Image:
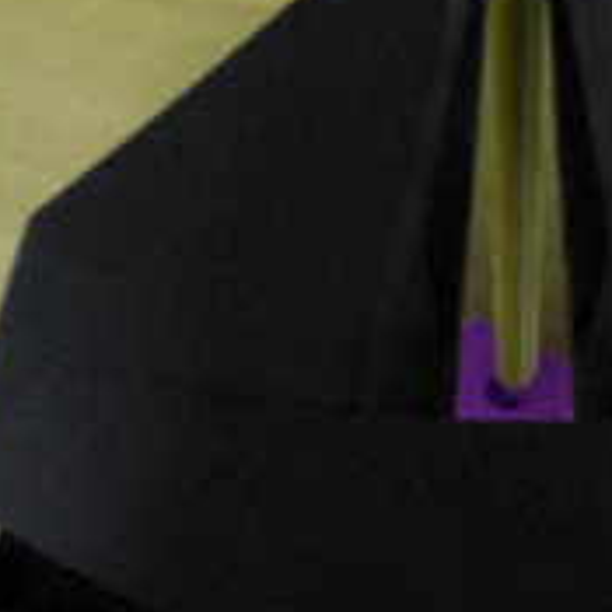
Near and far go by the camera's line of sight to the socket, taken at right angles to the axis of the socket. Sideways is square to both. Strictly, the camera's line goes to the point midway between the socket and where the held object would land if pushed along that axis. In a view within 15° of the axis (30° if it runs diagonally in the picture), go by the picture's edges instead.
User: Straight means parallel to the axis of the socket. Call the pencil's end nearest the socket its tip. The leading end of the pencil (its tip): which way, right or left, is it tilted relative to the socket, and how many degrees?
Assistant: Left, 12°
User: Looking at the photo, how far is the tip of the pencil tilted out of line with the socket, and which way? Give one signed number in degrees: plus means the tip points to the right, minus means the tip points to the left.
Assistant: -12°
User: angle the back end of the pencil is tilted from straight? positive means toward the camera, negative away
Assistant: -11°
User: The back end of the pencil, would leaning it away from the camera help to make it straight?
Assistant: No
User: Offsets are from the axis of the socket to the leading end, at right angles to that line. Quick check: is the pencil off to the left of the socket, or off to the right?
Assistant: It's off to the right.
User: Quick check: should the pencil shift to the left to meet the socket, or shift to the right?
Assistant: It should shift to the left.
